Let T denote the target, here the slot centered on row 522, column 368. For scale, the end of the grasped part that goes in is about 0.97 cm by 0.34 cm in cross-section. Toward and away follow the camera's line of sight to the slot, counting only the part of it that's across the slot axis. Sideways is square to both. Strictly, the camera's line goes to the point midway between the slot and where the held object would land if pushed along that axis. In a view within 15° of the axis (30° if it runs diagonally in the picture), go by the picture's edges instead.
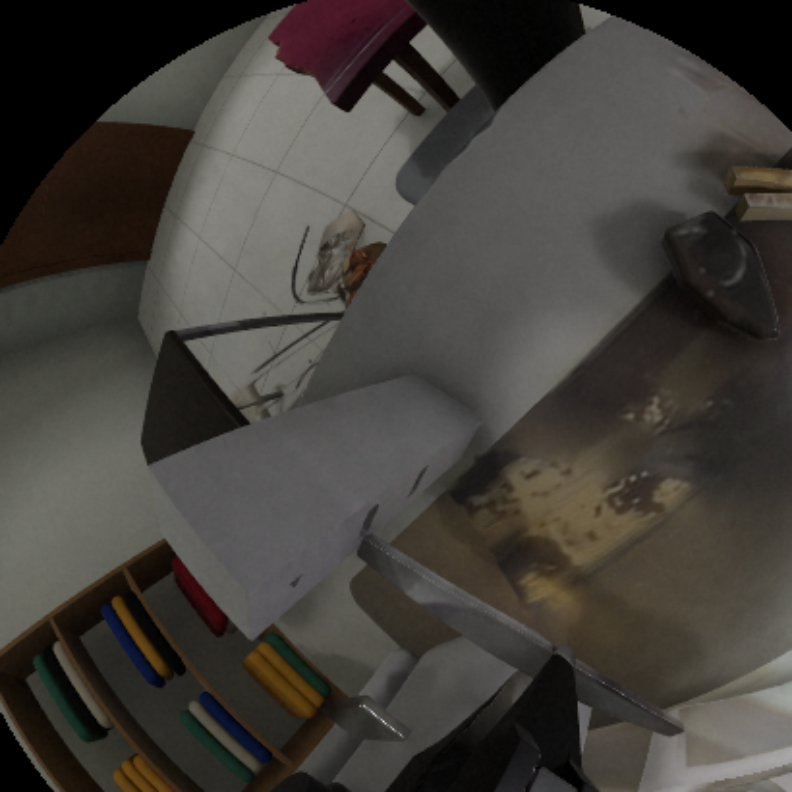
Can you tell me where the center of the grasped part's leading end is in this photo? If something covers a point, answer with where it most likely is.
(362, 543)
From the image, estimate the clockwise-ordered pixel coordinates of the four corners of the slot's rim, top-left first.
(368, 510), (381, 501), (367, 532), (356, 542)
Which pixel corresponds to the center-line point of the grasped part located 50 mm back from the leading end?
(532, 656)
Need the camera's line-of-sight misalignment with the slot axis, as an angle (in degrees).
76°
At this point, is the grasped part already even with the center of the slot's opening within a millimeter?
Yes
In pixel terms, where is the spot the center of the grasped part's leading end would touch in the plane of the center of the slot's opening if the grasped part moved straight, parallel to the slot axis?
(362, 543)
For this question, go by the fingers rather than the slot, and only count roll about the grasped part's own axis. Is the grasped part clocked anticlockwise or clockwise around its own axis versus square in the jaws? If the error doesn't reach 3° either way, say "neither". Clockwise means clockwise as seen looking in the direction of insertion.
Clockwise
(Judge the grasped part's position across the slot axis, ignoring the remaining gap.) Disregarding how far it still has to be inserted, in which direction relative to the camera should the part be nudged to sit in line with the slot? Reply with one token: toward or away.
toward
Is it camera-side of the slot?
No.
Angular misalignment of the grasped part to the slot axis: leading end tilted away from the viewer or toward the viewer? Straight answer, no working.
Away
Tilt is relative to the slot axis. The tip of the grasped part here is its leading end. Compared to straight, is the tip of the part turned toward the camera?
No
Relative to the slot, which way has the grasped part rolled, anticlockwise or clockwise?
Clockwise
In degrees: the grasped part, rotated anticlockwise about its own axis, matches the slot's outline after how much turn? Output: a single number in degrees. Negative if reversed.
11
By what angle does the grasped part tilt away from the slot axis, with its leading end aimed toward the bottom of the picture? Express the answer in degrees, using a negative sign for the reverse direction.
2
